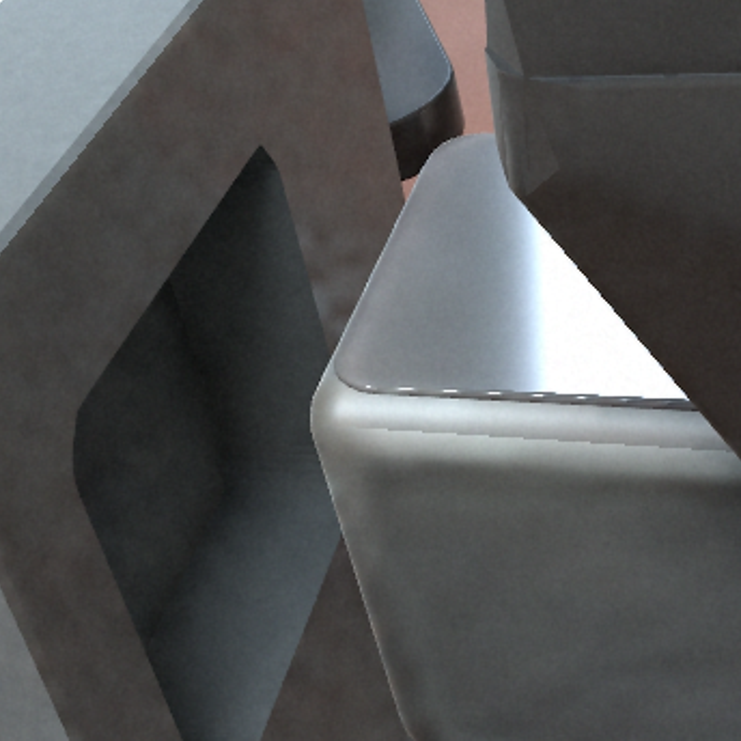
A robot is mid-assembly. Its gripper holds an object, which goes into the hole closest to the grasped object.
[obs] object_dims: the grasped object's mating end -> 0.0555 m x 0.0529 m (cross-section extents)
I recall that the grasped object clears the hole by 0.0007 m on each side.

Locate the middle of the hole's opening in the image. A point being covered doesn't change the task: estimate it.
(244, 463)
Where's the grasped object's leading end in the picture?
(413, 432)
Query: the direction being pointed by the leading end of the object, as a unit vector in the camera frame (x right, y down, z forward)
[-0.89, 0.01, 0.46]
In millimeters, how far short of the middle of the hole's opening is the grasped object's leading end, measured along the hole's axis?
13.9 mm
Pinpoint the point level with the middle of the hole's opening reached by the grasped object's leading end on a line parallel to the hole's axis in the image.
(298, 428)
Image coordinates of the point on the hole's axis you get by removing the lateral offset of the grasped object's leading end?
(367, 469)
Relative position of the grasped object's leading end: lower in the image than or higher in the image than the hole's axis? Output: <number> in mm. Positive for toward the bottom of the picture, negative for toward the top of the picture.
-4.2
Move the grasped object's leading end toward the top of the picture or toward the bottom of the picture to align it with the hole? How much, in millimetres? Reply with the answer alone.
down, 4.2 mm
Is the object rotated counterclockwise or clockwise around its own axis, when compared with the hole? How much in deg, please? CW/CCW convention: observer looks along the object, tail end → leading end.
counterclockwise, 0.6°
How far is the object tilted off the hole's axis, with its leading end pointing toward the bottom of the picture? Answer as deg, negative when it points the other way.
0.4
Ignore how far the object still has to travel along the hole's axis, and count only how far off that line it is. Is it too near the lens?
No
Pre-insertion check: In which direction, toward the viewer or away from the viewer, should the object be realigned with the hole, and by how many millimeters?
Toward the viewer, 15.5 mm
